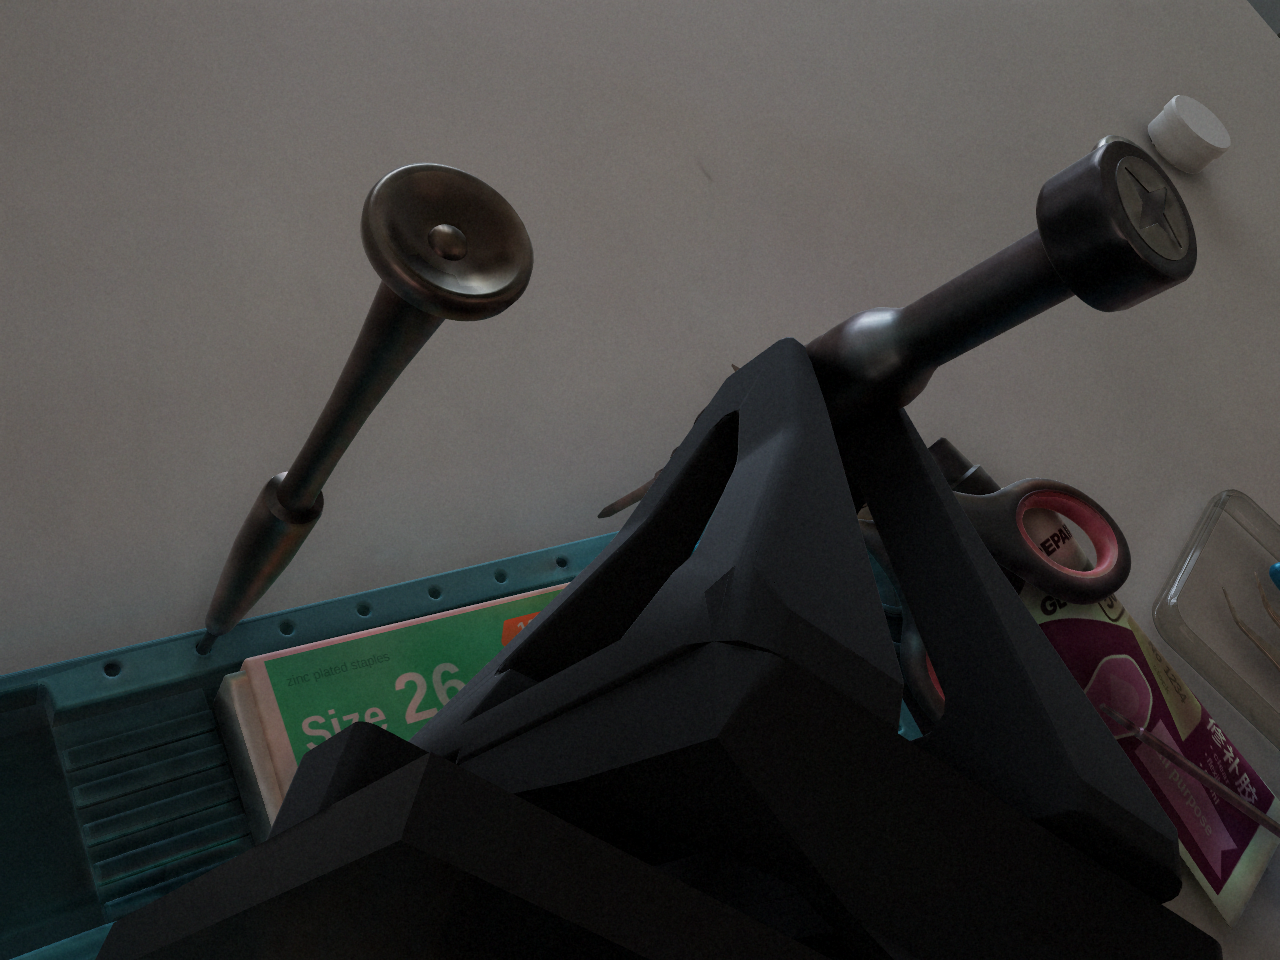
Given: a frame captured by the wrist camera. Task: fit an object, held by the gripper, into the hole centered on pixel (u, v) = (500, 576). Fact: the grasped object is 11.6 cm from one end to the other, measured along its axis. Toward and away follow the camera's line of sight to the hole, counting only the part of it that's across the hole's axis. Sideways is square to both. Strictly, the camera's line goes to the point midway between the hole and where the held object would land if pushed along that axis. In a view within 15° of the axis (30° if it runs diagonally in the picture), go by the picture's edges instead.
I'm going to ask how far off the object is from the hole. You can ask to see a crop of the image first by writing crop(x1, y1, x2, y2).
crop(420, 430, 650, 660)
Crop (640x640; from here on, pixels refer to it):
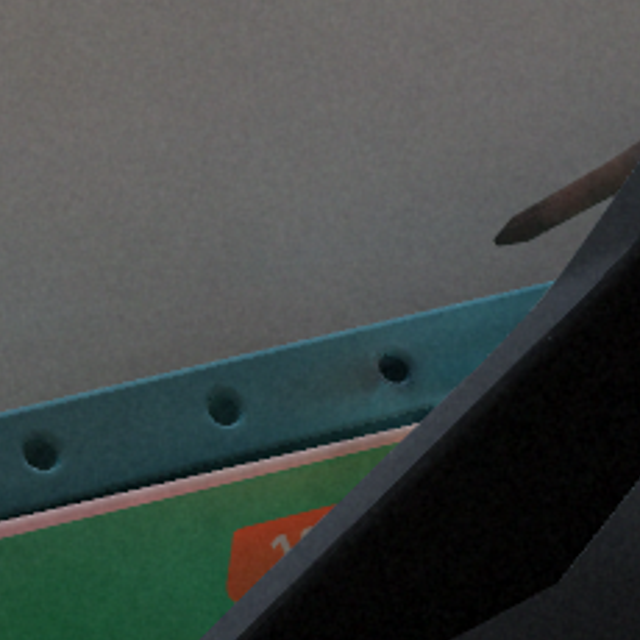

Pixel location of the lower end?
(497, 241)

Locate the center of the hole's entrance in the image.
(225, 408)

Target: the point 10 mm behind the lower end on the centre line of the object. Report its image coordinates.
(579, 196)

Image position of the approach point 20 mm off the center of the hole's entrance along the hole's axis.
(324, 279)

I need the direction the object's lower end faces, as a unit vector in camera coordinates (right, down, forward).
[-0.56, 0.32, 0.76]

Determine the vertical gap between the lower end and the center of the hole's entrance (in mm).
30.8 mm

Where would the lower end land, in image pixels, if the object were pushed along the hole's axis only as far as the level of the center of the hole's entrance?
(330, 442)

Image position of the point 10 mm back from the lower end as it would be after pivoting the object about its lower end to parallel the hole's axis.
(559, 167)

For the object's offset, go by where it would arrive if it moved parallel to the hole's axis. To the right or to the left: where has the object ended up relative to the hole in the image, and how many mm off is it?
To the right, 7.6 mm

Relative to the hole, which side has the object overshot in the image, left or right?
Right

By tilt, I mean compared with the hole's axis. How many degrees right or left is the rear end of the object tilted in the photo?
13° right.

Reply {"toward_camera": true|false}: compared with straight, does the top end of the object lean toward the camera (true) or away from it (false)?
{"toward_camera": true}
